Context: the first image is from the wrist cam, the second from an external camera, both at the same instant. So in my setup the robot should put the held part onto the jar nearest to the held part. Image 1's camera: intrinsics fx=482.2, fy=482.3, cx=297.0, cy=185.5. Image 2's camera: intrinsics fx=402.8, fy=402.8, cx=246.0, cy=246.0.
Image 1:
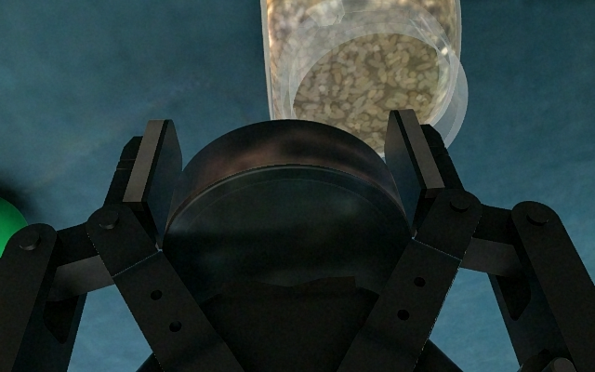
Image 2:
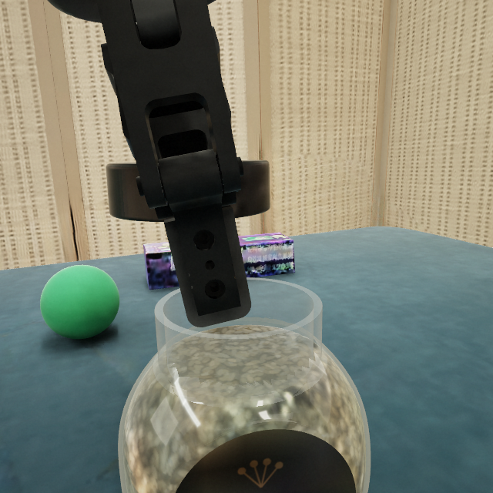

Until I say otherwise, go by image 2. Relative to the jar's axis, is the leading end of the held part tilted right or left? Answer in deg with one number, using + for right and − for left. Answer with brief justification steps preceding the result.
Leading end at (191, 209)
10 mm back along its center line: (190, 185)
If it were straight, that would be at (190, 185)
The difference has a component of 0.2 px right
At about 2.44 px/mm, that's 0.2 / 2.44 = 0.1 mm
Its back end leans asin(0.1 / 10) = 1° that way, so its leading end points left
Answer: -1
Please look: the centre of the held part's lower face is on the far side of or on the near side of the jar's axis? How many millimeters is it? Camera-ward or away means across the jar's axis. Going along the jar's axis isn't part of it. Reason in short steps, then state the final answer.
Image 2: leading end at (191, 209), jar at (238, 302)
Image 1: leading end at (286, 216), jar at (375, 114)
Let g be the gap along the axis, d the offset away from image 2's camera, and s the offset to the right in image 2
s ≈ -16.6 mm
In image 2 it looks 39.0 mm out along the axis: 0.93 g + 0.35 d + 0.02 s = 39.0
In image 1 it looks -34.2 mm across the axis (right is positive): -0.9 d + 0.43 s = -34.2
Solving: g = 31.0 mm, d = 30.1 mm
Answer: Far side, 30.1 mm
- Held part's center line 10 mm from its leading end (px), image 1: (287, 239)
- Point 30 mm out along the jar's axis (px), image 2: (236, 221)
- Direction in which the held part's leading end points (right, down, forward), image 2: [0.02, 0.98, 0.22]
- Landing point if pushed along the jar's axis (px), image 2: (195, 280)
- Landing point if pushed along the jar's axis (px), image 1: (282, 156)
